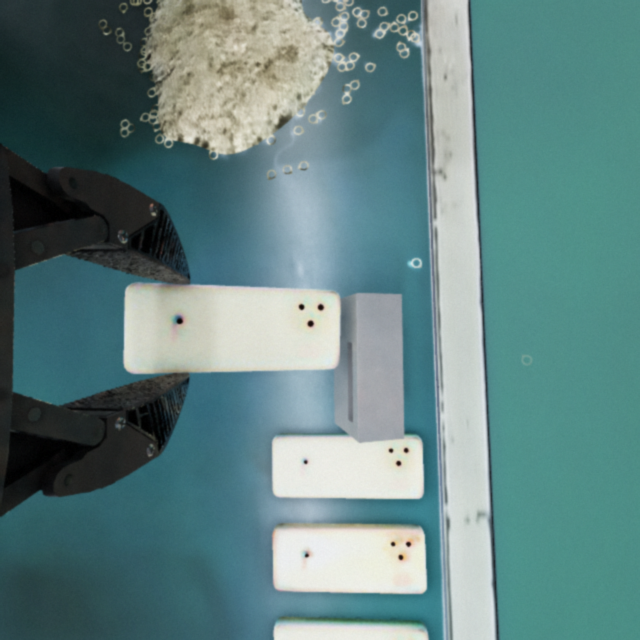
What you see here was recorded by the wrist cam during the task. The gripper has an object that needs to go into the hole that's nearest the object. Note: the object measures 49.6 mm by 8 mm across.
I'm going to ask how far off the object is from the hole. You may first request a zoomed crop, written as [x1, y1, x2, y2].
[90, 150, 420, 480]
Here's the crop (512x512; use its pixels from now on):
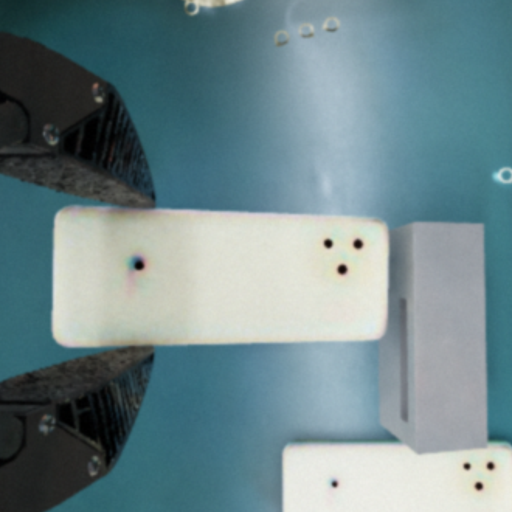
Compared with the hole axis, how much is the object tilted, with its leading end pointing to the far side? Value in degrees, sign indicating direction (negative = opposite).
0
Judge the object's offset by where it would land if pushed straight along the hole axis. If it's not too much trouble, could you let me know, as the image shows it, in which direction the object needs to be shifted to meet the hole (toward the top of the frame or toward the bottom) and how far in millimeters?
Toward the bottom of the frame, 33 mm
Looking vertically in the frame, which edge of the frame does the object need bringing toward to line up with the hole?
The bottom edge
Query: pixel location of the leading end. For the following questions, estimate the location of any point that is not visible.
(386, 278)
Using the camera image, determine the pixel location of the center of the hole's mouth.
(403, 359)
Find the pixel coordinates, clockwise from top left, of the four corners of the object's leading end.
(384, 224), (390, 222), (388, 335), (382, 332)
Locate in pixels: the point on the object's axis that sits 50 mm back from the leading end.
(263, 277)
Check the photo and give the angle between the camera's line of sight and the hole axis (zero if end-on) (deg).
70 deg
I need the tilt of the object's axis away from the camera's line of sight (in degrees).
72 deg
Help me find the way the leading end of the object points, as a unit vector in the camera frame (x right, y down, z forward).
[0.97, 0.02, 0.26]
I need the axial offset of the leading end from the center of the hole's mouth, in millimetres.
8 mm
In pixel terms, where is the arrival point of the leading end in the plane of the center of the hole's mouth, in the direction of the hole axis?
(403, 278)
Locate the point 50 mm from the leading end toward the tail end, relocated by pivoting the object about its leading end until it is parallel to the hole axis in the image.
(263, 278)
